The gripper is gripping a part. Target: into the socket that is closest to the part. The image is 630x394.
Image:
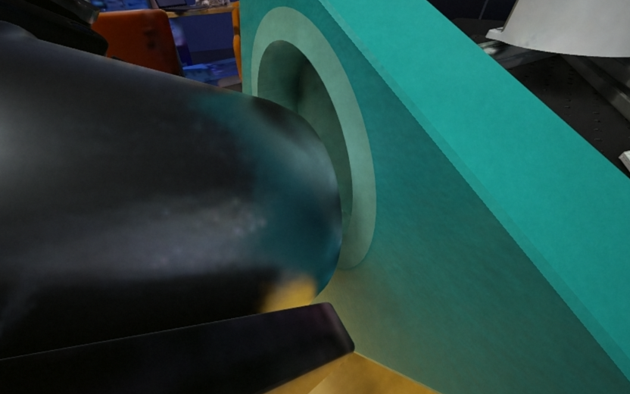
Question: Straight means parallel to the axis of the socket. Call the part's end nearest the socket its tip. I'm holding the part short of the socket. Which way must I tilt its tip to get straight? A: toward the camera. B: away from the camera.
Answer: A
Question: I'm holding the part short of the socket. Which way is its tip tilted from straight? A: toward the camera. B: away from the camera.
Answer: B
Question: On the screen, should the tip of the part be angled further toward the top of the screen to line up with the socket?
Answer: Yes
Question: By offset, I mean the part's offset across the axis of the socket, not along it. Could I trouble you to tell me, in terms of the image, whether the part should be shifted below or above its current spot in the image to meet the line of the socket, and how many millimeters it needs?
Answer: Above, 15.2 mm
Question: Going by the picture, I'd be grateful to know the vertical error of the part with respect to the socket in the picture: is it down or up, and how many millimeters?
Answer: Down, 15.2 mm
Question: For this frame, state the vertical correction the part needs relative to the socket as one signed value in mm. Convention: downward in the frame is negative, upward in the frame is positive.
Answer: +15.2 mm
